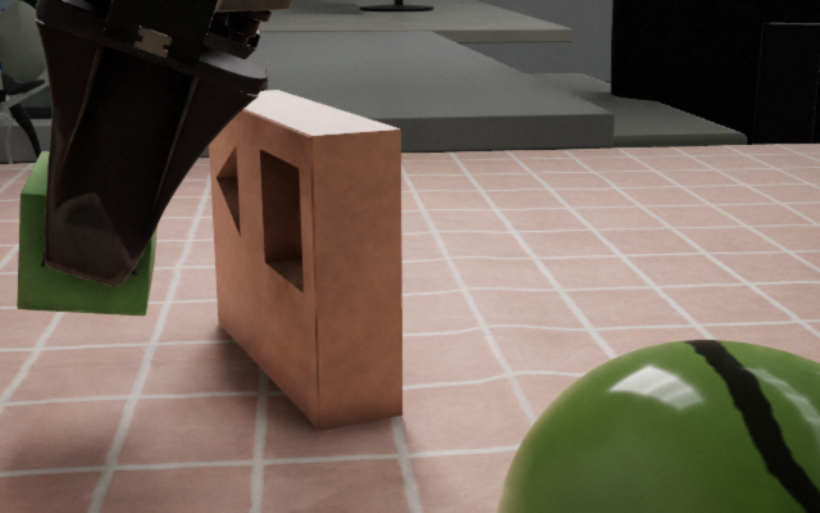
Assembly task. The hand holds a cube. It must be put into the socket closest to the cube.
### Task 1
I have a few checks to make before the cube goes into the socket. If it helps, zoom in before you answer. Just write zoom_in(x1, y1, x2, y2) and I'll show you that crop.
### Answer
zoom_in(0, 0, 470, 470)
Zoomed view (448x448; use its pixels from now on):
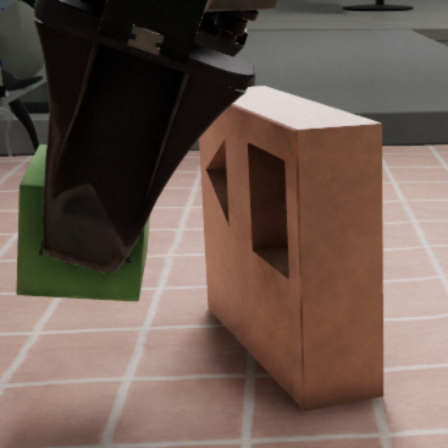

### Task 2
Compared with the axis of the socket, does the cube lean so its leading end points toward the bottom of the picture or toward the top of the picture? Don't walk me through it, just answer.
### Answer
Down

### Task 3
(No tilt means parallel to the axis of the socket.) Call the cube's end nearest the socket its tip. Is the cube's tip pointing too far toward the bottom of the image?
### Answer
Yes

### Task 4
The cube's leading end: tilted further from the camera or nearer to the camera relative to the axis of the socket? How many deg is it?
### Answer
13 deg nearer

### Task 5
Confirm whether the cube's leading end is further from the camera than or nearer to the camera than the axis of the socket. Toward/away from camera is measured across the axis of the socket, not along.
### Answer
Further

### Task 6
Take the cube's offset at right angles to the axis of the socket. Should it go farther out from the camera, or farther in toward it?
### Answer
Farther in toward the camera, 8.0 mm.

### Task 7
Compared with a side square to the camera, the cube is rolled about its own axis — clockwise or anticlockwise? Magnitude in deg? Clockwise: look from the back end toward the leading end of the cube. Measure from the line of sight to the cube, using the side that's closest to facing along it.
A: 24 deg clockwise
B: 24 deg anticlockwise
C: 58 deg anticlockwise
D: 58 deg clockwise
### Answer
A

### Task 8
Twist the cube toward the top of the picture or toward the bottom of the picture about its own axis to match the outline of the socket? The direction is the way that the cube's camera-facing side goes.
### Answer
Up

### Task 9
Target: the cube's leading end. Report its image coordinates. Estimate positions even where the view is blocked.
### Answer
[147, 226]

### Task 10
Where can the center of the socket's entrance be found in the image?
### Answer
[267, 208]

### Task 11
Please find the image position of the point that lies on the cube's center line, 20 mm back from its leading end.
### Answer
[78, 219]

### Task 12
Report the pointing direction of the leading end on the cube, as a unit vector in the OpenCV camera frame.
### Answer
[0.98, 0.09, 0.20]

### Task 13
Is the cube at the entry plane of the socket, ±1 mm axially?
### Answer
No

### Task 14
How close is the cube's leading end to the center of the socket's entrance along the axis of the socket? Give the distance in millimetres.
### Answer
35.6 mm

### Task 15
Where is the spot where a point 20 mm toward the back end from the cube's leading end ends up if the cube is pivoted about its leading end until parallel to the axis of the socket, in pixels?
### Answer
[78, 233]

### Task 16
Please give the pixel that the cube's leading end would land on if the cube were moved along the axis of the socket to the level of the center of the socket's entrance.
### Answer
[260, 213]
